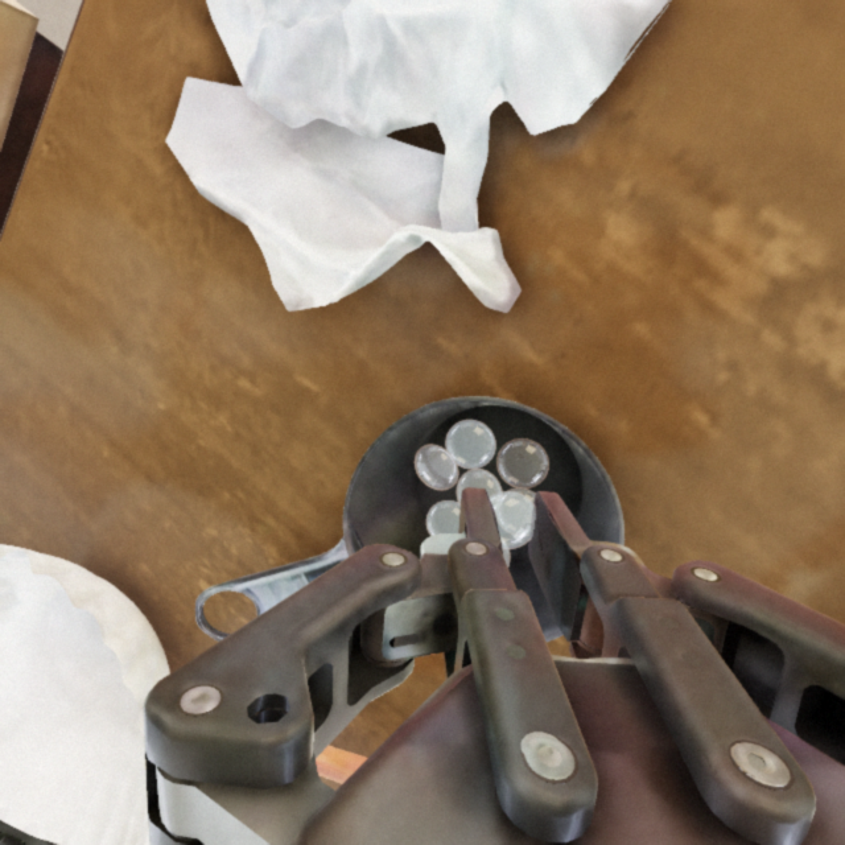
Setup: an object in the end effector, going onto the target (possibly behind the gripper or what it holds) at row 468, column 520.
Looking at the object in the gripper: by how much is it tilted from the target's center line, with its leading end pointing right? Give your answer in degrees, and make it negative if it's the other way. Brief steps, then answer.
Leading end at [505, 514]
10 mm back along its center line: [510, 532]
If it were straight, that would be at [500, 528]
The difference has a component of 10.4 px right
At about 3.52 px/mm, that's 10.4 / 3.52 = 3.0 mm
Its rear end leans asin(3.0 / 10) = 17° that way, so its leading end points left
Final answer: -17

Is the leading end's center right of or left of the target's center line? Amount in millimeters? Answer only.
left, 0.2 mm

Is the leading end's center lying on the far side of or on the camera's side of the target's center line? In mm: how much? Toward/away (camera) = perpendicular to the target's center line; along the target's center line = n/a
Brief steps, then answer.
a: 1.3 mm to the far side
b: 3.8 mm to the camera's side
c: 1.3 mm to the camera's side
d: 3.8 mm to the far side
Leading end at [505, 514], target at [520, 468]
Gap along the axis ≈ 32.6 mm
Pushed straight on, it lands at [517, 478]
Its miss has a component of 9.9 px away from the camera
Scale that way ≈ 2.6 px/mm
Offset = 9.9 / 2.6 = 3.8 mm
Final answer: d

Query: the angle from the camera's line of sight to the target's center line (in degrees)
20°
